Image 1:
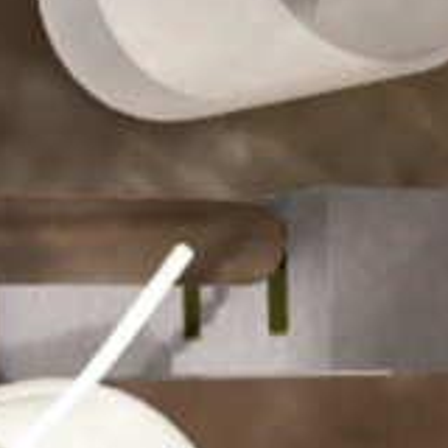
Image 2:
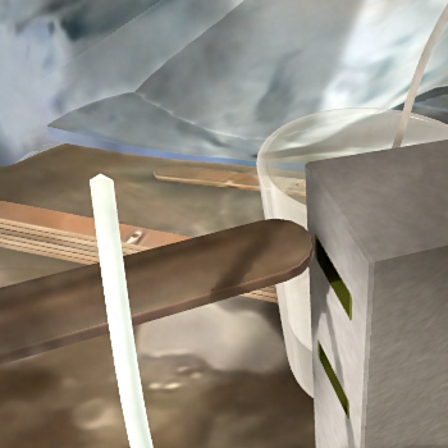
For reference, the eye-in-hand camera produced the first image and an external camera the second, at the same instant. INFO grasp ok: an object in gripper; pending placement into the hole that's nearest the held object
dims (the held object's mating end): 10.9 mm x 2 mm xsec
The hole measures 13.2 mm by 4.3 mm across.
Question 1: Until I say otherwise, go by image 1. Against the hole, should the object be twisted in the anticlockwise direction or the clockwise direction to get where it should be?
anticlockwise
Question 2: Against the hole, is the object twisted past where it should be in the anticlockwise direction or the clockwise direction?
clockwise
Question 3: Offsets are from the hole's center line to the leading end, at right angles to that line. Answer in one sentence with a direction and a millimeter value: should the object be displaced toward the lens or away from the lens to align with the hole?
It should be displaced 3.2 mm away from the lens.
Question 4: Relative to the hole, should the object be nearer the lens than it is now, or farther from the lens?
Farther
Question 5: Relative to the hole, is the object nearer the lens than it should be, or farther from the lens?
Nearer
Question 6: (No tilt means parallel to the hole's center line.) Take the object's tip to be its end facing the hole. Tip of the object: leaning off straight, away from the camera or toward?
Toward
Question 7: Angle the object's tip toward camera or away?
away
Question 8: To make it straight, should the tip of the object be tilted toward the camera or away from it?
The tip should be tilted 4° away from the camera.
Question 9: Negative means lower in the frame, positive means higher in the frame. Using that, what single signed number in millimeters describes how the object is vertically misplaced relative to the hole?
+4.6 mm
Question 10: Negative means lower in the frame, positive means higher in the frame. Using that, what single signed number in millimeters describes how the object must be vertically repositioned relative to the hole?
-4.6 mm
